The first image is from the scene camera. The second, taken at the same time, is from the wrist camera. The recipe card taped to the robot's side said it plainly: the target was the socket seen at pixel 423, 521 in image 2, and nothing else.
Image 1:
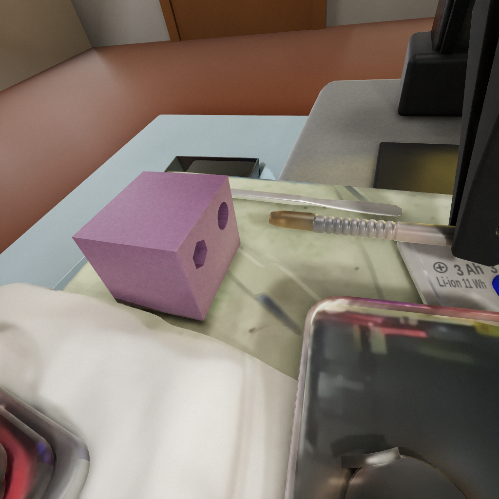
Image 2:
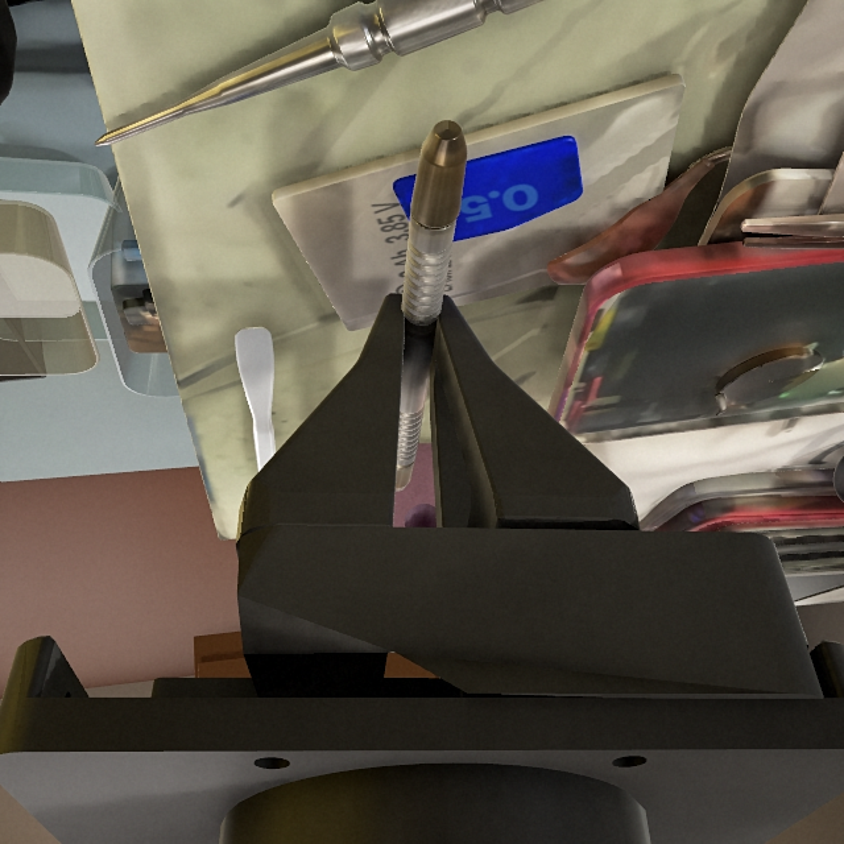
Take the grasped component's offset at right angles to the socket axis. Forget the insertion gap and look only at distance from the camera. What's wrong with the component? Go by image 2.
Too far from the camera.
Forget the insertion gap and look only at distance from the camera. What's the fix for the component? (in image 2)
Move it toward the camera.
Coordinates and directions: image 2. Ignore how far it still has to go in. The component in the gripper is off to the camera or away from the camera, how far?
Away from the camera, 4 mm.
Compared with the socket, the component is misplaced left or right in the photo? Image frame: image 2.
Left
